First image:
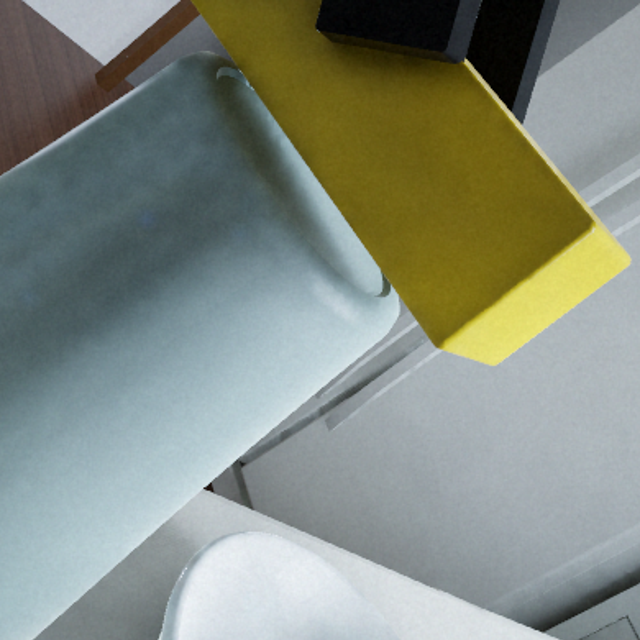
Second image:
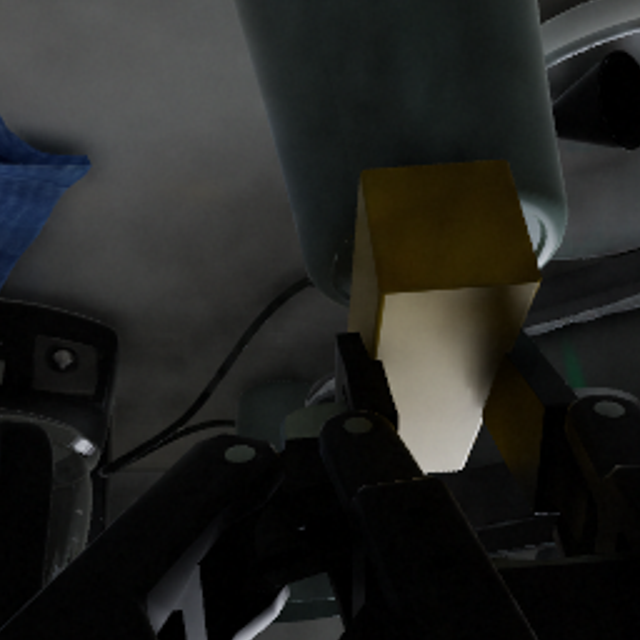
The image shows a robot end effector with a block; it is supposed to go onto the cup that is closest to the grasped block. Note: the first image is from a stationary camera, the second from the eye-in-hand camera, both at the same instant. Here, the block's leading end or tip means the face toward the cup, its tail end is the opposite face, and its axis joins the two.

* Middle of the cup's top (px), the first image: (302, 184)
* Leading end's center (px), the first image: (324, 161)
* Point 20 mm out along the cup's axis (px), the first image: (398, 113)
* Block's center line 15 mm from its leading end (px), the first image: (395, 98)
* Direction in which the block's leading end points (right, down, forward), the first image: [-0.72, 0.61, 0.32]
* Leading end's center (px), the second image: (410, 291)
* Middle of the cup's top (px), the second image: (436, 257)
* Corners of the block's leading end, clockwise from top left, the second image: (359, 167), (508, 156), (444, 375), (342, 383)
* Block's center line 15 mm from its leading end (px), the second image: (421, 350)
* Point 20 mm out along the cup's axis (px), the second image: (452, 337)
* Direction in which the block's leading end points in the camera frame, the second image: [-0.08, -0.85, 0.52]
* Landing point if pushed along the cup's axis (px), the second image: (405, 265)
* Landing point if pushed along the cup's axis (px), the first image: (291, 185)
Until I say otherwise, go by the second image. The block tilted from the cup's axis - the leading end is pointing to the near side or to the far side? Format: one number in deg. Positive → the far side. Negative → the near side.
5
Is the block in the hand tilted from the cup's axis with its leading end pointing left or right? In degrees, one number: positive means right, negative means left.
-1
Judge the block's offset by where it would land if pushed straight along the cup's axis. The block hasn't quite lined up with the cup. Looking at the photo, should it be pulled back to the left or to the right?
It should be pulled back to the right.
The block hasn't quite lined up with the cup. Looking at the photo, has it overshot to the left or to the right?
It has overshot to the left.
